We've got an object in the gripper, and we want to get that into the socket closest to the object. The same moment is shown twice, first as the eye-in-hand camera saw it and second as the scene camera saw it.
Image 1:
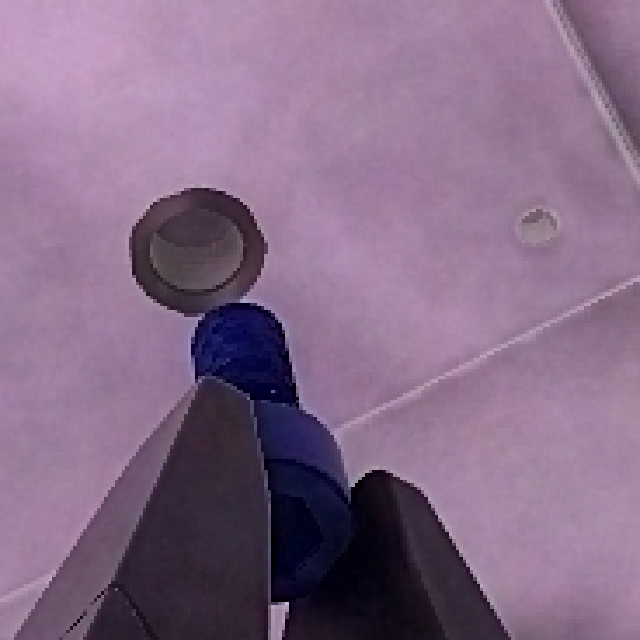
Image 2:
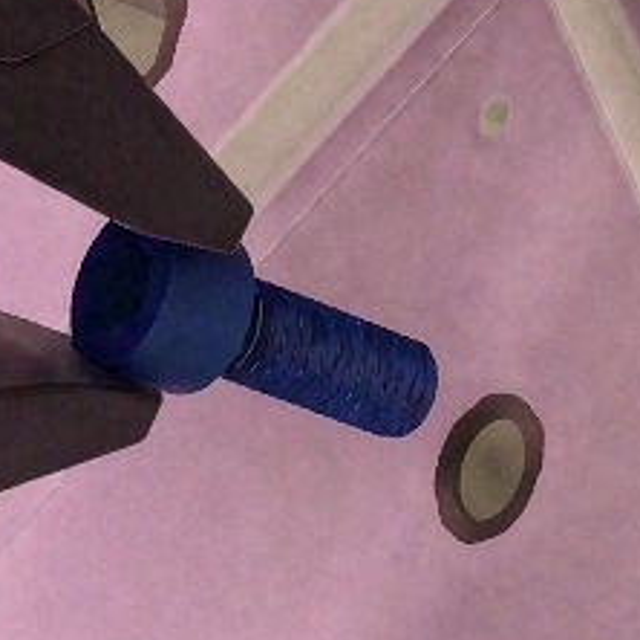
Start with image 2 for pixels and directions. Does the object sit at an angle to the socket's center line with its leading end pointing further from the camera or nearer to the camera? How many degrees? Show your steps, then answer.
Leading end at [403, 390]
20 mm back along its center line: [207, 321]
If it were straight, that would be at [207, 322]
The difference has a component of 0.2 px further from the camera
At about 7.47 px/mm, that's 0.2 / 7.47 = 0.0 mm
Its rear end leans asin(0.0 / 20) = 0° that way
=> 0°
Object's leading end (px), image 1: [237, 340]
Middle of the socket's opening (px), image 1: [197, 252]
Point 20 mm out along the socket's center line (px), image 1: [208, 361]
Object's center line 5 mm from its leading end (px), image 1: [241, 369]
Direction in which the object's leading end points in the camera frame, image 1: [-0.07, -0.33, 0.94]
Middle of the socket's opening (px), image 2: [487, 468]
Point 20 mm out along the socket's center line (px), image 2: [301, 406]
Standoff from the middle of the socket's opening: 11.9 mm
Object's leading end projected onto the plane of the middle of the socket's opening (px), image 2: [511, 427]
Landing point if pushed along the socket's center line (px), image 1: [229, 276]
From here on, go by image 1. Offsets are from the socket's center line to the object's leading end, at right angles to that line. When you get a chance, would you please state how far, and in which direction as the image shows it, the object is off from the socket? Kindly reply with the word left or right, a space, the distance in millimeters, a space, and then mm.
right 2.7 mm
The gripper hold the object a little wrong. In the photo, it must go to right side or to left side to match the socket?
Left side
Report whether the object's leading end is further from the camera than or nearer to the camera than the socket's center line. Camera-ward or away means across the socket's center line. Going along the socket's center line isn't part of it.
Further
